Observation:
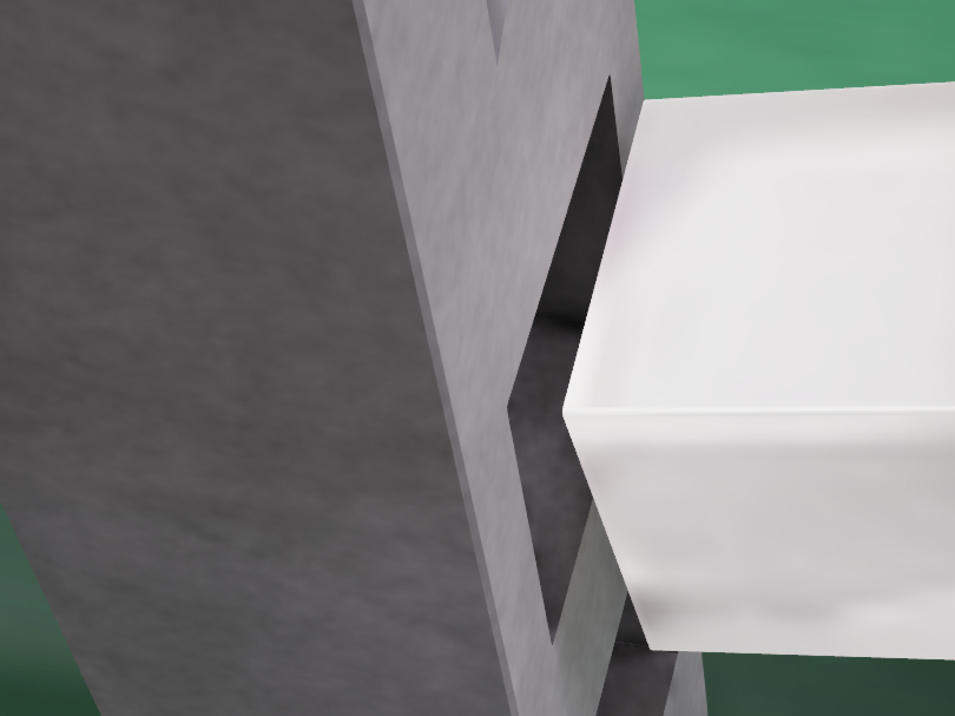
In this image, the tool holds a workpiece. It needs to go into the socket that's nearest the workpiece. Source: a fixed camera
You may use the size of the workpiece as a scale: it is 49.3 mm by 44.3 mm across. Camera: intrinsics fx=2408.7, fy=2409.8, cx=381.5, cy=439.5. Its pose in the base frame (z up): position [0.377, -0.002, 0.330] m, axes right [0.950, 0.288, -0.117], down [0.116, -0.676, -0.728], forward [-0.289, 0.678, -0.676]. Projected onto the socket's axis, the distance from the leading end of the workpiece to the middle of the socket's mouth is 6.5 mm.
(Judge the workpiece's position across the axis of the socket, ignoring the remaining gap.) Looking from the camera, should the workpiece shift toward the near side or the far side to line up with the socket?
Near side

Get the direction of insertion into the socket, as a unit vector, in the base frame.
[-1.00, 0.00, 0.00]

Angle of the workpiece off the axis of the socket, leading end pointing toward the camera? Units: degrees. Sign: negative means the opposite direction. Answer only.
-6

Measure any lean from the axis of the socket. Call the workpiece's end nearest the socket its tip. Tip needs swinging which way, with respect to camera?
Toward the camera.

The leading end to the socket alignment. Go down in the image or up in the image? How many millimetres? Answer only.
Up, 1 mm

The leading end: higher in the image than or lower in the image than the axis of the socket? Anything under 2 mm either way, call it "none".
none

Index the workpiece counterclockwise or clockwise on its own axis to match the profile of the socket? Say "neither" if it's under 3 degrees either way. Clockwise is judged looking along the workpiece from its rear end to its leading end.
neither

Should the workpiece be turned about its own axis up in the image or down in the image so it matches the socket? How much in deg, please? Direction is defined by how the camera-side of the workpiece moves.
Down, 1 degree

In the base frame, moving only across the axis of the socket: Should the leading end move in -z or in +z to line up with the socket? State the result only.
+z

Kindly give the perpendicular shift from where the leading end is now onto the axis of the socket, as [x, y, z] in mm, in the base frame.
[0.0, -5.7, 6.1]

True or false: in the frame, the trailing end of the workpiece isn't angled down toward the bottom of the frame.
True

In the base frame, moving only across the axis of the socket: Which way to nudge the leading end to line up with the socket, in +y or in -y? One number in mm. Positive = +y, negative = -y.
-6
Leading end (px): (647, 376)
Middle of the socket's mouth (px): (580, 362)
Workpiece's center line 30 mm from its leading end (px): (900, 372)
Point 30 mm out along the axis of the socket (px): (838, 391)
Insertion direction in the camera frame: [-0.95, -0.12, 0.29]
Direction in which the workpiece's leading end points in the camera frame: [-0.92, 0.00, 0.38]
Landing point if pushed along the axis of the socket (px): (594, 370)
